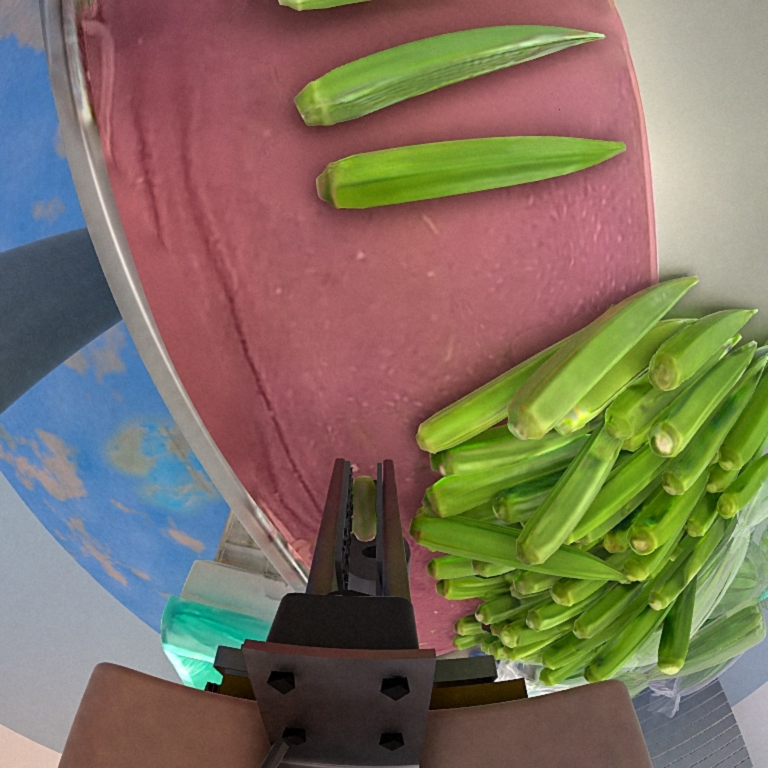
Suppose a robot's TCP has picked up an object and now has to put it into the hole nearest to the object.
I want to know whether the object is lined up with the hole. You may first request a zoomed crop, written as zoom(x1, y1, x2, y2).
zoom(270, 430, 420, 580)
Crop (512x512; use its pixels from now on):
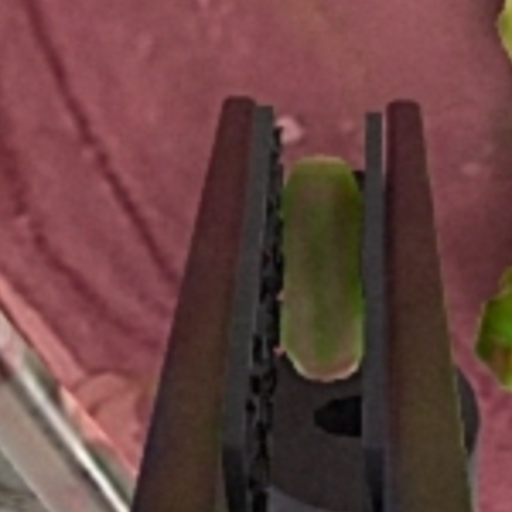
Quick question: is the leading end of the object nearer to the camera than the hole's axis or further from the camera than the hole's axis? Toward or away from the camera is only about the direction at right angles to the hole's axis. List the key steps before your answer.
Leading end at [327, 367], hole at [359, 416]
Gap along the axis ≈ 23.0 mm
Pushed straight in, it lands at [336, 461]
Its miss has a component of 42.8 px nearer to the camera
Scale that way ≈ 5.37 px/mm
Offset = 42.8 / 5.37 = 8.0 mm
=> Nearer
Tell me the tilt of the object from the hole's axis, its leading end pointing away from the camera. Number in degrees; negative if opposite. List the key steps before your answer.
If it were straight, the object would be seen about 38° from end-on
It's seen about 51° from end-on
Its back end leans 51 - 38 = 13° further from the camera, so its leading end points nearer to the camera
=> -13
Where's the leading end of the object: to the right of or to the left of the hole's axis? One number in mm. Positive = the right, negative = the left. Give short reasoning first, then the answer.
Leading end at [327, 367], hole at [359, 416]
Gap along the axis ≈ 23.0 mm
Pushed straight in, it lands at [336, 461]
Its miss has a component of 26.8 px to the left
Scale that way ≈ 6.78 px/mm
Offset = 26.8 / 6.78 = 4.0 mm
=> -4.0
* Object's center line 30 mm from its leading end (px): [311, 178]
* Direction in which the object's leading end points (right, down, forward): [0.04, 0.96, 0.28]
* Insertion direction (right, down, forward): [0.03, 0.88, 0.48]
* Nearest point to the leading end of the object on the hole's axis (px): [352, 320]
